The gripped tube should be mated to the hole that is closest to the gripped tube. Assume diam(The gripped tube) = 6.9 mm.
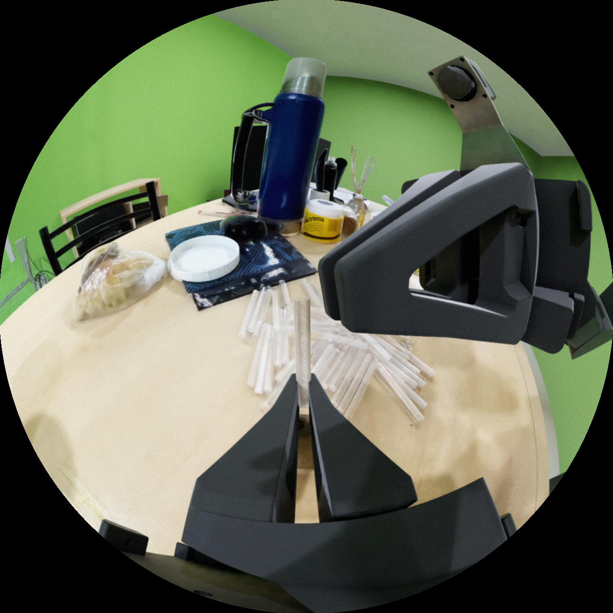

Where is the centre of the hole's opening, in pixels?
[298, 424]

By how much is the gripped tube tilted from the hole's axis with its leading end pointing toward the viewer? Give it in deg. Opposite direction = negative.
3.9

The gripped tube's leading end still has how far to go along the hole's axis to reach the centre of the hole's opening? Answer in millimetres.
15.2 mm

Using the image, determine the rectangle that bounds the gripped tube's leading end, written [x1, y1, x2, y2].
[297, 400, 311, 408]

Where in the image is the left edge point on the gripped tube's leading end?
[297, 404]

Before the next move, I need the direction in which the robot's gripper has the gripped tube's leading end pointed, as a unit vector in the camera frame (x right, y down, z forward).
[0.02, 0.97, 0.23]

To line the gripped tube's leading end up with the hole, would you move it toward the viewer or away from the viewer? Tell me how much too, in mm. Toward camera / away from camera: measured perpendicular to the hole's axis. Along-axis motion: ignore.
0.4 mm toward

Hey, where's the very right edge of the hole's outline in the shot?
[305, 424]

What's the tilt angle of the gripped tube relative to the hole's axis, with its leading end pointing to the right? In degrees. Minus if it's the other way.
1.4

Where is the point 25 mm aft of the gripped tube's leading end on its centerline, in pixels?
[303, 361]

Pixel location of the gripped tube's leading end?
[304, 404]

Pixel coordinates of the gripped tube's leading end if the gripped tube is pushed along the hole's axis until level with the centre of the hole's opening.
[304, 424]
